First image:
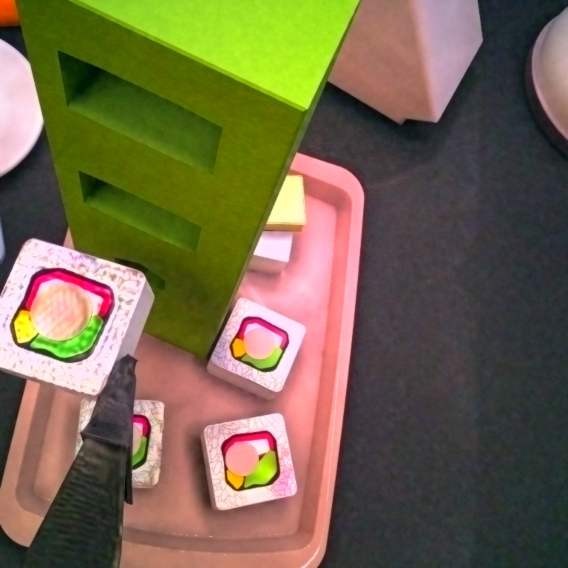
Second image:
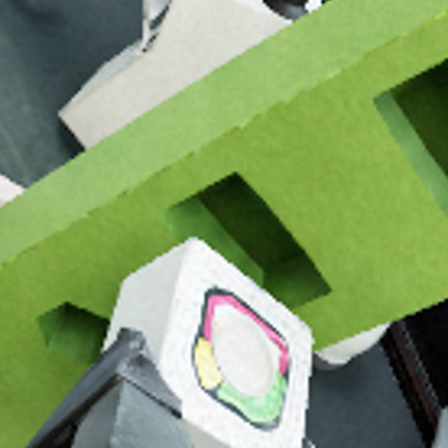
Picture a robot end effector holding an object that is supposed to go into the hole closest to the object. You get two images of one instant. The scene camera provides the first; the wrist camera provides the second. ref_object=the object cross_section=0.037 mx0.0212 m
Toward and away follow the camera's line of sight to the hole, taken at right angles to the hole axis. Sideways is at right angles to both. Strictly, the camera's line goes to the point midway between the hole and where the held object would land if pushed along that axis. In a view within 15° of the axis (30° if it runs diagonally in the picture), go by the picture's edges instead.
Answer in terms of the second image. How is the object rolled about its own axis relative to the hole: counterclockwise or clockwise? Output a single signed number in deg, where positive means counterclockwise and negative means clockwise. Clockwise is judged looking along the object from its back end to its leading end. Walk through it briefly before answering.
Across its leading end, its midline runs from (158, 253) to (278, 345)
Matched to the hole, that would run from (166, 249) to (270, 348)
So it's rolled about 7° counterclockwise
So: +7

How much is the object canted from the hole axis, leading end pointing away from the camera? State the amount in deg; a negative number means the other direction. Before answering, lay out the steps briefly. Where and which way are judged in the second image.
If it were straight, the object would be seen about 44° from end-on
It's seen about 51° from end-on
Its back end leans 51 - 44 = 7° away from the camera, so its leading end points toward the camera
So: -7

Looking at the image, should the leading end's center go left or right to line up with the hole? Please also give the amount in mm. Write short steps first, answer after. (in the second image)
Leading end at (221, 301), hole at (247, 253)
Gap along the axis ≈ 20.7 mm
Pushed straight in, it lands at (234, 240)
Its miss has a component of 15.3 px left
Scale that way ≈ 4.34 px/mm
Offset = 15.3 / 4.34 = 3.5 mm
So: Right, 3.5 mm

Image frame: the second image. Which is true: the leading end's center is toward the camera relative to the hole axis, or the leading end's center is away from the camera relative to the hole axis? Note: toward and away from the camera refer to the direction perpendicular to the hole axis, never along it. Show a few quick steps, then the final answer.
The second image: leading end at (221, 301), hole at (247, 253)
The first image: leading end at (94, 264), hole at (140, 214)
Let g be the gap along the axis, d the offset away from the second image's camera, and s the offset to the right in the second image
s ≈ -3.5 mm
In the second image it looks 10.9 mm out along the axis: 0.64 g + 0.77 d + 0.01 s = 10.9
In the first image it looks 19.7 mm out along the axis: 0.93 g + 0.2 d - 0.31 s = 19.7
Solving: g = 20.7 mm, d = -3.0 mm
So: Toward

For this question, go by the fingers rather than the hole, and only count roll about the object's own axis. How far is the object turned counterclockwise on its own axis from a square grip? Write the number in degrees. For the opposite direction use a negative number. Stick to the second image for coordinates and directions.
+1

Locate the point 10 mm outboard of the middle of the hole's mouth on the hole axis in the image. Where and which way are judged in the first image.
(125, 241)

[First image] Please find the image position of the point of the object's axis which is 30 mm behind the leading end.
(56, 358)

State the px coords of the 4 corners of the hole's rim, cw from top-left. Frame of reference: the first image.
(78, 169), (201, 226), (195, 255), (84, 204)

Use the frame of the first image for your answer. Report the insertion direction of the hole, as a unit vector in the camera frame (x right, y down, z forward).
[0.37, -0.85, 0.37]

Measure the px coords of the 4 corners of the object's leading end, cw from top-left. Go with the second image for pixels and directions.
(127, 273), (192, 232), (312, 329), (245, 359)

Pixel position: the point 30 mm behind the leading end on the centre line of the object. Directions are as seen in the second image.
(197, 424)

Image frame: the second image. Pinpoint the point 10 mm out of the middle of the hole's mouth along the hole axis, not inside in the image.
(242, 282)

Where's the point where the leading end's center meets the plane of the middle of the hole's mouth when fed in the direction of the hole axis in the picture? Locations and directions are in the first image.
(126, 208)
